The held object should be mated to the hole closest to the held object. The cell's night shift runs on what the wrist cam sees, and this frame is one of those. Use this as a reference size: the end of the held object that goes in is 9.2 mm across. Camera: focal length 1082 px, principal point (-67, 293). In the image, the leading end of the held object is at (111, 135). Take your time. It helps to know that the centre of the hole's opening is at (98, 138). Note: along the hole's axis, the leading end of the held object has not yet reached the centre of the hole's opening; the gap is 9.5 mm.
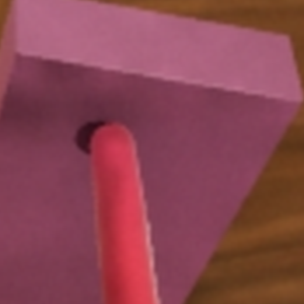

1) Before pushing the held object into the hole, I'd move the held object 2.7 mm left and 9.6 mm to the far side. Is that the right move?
Not yet. Swing the held object's back end 4° to the far side, pivoting on its leading end. Then make that move, and guide it straight in.
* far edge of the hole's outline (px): (99, 155)
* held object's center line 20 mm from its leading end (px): (118, 200)
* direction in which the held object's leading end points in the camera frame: [0.04, -0.73, 0.68]
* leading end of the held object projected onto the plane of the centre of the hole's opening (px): (108, 104)
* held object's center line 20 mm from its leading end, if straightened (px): (116, 206)
